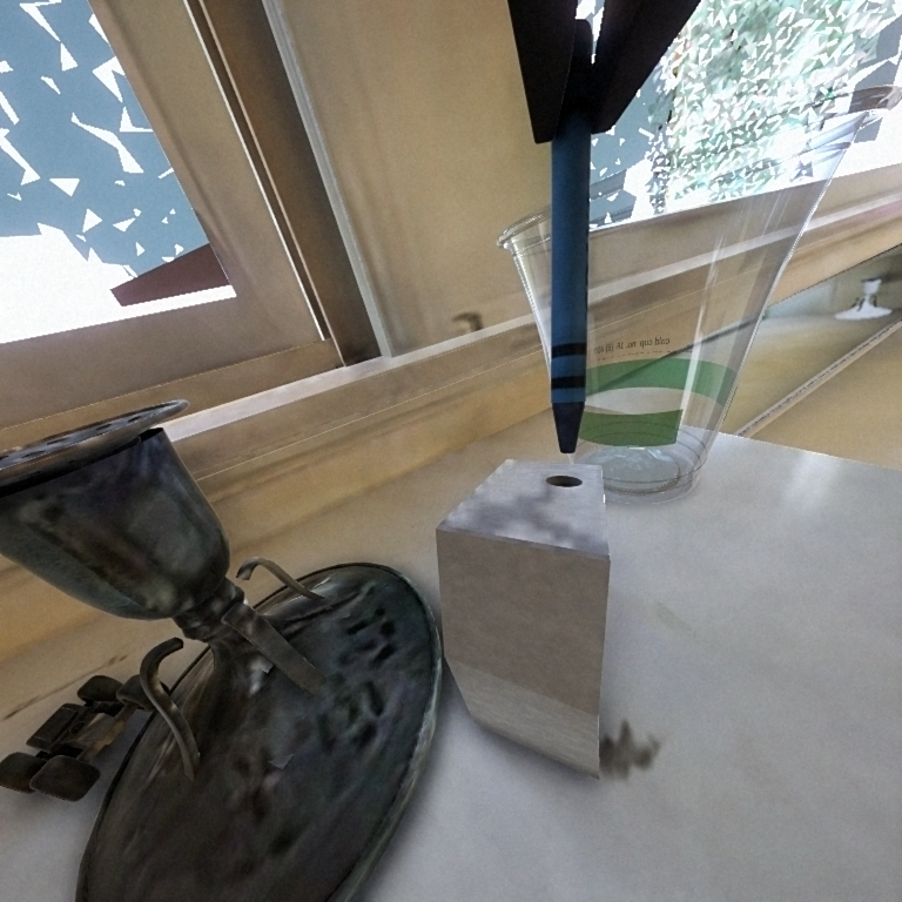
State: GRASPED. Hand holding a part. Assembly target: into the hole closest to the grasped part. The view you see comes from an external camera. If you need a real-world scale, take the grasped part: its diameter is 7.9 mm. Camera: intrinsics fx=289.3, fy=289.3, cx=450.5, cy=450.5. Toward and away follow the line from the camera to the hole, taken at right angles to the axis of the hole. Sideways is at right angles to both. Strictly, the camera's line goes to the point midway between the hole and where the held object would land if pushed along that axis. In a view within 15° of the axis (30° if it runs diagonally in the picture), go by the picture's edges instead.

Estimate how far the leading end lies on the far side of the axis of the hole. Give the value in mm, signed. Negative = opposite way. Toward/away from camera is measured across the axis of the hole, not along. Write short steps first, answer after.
Leading end at (567, 452), hole at (563, 481)
Gap along the axis ≈ 7.2 mm
Pushed straight in, it lands at (566, 480)
Its miss has a component of 1.0 px to the far side
Scale that way ≈ 1.26 px/mm
Offset = 1.0 / 1.26 = 0.8 mm
=> 0.8
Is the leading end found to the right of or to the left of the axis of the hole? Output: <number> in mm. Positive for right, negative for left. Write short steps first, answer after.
Leading end at (567, 452), hole at (563, 481)
Gap along the axis ≈ 7.2 mm
Pushed straight in, it lands at (566, 480)
Its miss has a component of 2.9 px right
Scale that way ≈ 4.23 px/mm
Offset = 2.9 / 4.23 = 0.7 mm
=> 0.7
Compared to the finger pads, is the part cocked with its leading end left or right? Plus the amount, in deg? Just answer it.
0 degrees
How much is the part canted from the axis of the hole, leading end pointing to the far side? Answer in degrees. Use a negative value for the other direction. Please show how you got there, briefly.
Leading end at (567, 452)
50 mm back along its center line: (569, 231)
If it were straight, that would be at (576, 222)
The difference has a component of 7.1 px to the far side
At about 2.17 px/mm, that's 7.1 / 2.17 = 3.3 mm
Its tail end leans asin(3.3 / 50) = 4° that way, so its leading end points to the near side
=> -4
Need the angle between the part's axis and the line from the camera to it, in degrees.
80
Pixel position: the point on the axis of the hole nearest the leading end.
(564, 453)
